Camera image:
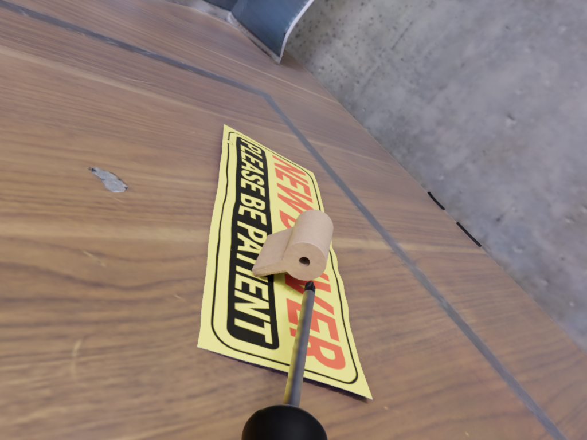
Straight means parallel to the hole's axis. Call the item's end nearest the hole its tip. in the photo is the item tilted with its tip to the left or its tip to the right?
left

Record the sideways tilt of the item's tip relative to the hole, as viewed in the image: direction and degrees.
Left, 2°

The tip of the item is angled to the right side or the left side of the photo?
It is angled to the left side.

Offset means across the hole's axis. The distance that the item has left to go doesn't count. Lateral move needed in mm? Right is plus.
-6.6 mm

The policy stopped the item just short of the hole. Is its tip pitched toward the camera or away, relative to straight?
Its tip is pitched away from the camera.

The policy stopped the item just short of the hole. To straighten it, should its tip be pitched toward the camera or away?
Its tip should be pitched toward the camera.

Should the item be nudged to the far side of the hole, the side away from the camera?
Yes

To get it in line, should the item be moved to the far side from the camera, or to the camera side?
To the far side from the camera, 1.7 mm.
